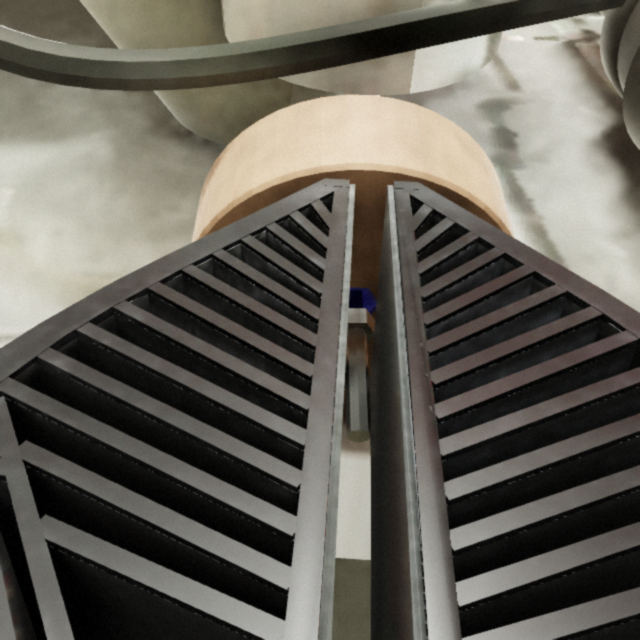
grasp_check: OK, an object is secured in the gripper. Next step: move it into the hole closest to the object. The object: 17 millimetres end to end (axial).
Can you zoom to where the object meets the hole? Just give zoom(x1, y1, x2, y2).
zoom(260, 270, 470, 480)
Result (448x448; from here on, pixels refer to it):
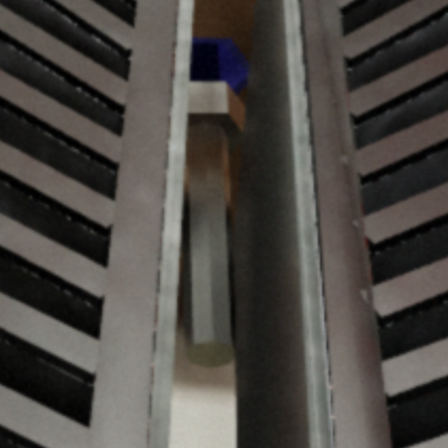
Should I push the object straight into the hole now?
Yes. It's lined up and straight, so push it straight in.
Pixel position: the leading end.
[202, 106]
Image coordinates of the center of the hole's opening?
[197, 73]
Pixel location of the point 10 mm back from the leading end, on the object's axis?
[207, 244]
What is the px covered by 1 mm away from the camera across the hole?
11.0
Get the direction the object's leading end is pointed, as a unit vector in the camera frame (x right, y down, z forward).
[0.00, -0.77, 0.64]
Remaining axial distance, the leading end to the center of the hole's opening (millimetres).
2.7 mm
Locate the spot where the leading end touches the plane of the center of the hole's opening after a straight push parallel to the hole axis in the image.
[201, 73]
